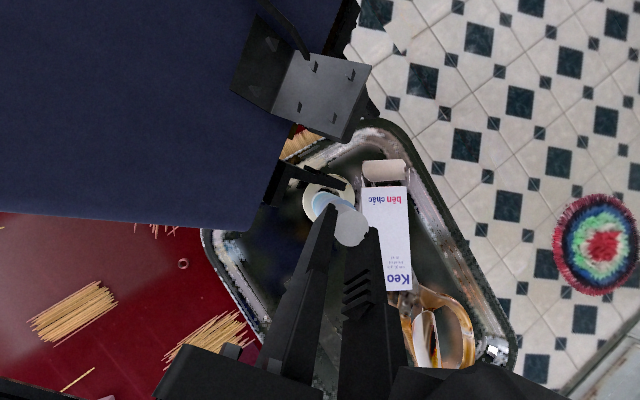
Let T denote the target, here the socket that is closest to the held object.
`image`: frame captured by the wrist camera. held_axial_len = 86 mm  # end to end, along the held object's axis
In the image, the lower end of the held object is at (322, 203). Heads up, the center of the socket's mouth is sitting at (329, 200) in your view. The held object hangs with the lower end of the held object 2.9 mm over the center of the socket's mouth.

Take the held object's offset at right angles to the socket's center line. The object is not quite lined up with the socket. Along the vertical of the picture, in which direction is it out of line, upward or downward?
Downward
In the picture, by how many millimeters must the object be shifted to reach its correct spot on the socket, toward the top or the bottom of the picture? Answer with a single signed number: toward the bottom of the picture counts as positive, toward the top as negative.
-2.9 mm
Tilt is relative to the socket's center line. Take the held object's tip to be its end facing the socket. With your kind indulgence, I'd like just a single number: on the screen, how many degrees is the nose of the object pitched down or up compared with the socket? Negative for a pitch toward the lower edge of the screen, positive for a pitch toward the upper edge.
+7°
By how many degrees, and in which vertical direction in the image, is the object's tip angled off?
7° up
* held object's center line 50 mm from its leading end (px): (334, 213)
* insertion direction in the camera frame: [-0.11, 0.00, 0.99]
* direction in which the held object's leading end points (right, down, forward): [-0.14, -0.12, 0.98]
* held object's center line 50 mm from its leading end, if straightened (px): (333, 204)
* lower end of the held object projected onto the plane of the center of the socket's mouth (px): (322, 203)
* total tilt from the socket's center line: 7°
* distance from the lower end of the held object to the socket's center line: 7.1 mm
